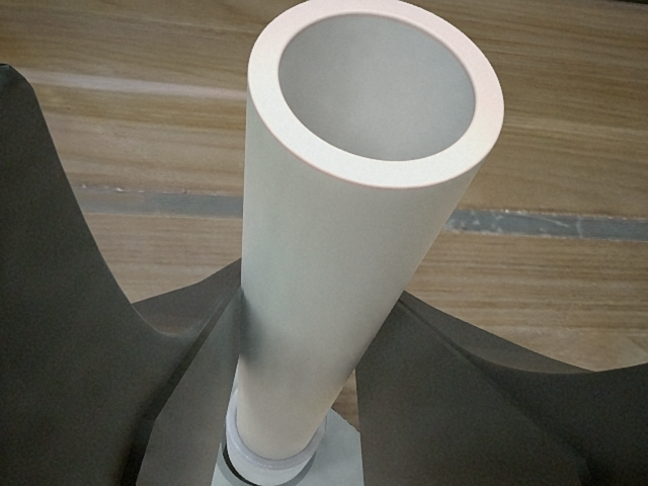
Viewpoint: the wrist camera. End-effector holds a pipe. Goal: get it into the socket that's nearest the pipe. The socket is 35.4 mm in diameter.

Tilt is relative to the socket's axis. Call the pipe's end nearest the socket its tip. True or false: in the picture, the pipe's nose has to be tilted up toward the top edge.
False
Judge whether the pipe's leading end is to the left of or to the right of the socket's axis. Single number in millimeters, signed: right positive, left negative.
1.4
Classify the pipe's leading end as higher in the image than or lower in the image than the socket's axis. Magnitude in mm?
lower, 0.8 mm
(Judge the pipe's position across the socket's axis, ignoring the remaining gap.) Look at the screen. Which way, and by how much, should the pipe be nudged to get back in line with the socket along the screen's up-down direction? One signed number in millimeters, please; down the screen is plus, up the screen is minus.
-0.8 mm
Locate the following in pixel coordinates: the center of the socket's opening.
(265, 439)
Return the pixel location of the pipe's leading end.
(269, 440)
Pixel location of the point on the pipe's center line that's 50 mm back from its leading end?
(278, 411)
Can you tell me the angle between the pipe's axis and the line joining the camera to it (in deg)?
11°
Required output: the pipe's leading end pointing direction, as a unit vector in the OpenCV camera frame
[-0.14, 0.49, 0.86]
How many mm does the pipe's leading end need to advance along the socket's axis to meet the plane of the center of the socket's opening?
Can't tell exactly from nearly end-on: roughly 0 to 8 mm. A side view would settle it.
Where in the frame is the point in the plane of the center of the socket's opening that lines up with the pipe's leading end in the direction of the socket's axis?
(269, 442)
